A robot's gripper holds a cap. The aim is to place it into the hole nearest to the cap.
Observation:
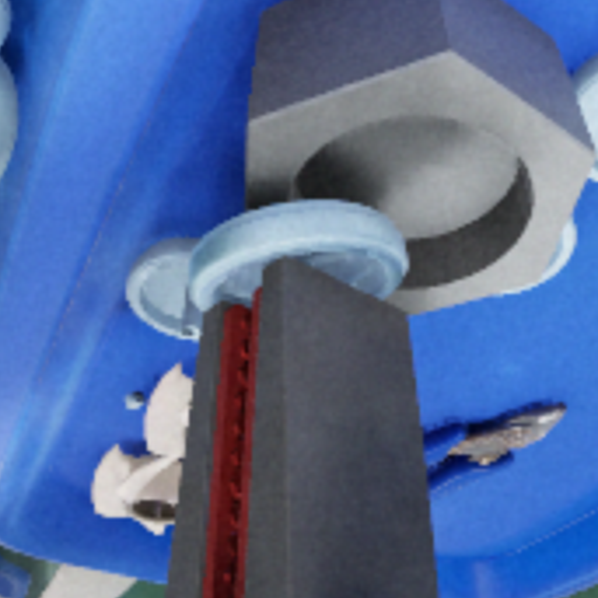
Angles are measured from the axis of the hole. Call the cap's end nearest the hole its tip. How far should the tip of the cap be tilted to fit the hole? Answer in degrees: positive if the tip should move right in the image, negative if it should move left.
+8.4°

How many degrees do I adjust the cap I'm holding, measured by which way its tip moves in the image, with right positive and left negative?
8.4°

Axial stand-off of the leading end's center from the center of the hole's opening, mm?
5.4 mm

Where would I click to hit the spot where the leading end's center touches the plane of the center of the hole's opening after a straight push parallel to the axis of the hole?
[295, 222]

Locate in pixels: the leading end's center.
[294, 249]

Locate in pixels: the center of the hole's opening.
[411, 212]

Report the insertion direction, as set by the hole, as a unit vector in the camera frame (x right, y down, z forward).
[0.04, -0.77, 0.64]

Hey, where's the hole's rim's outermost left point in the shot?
[287, 215]

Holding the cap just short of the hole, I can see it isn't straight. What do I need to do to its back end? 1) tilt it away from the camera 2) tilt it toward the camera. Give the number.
2

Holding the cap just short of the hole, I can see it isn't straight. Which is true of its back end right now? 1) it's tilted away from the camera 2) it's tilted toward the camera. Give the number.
1

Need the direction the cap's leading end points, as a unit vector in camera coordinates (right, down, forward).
[-0.13, -0.91, 0.39]

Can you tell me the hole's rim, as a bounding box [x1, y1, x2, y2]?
[288, 115, 533, 289]

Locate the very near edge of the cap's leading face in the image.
[290, 200]

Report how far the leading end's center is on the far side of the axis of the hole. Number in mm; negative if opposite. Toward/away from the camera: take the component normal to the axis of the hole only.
1.7

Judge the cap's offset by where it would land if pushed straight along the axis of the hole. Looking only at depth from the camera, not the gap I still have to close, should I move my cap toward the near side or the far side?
Toward the near side.

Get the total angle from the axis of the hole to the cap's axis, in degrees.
19.2 deg
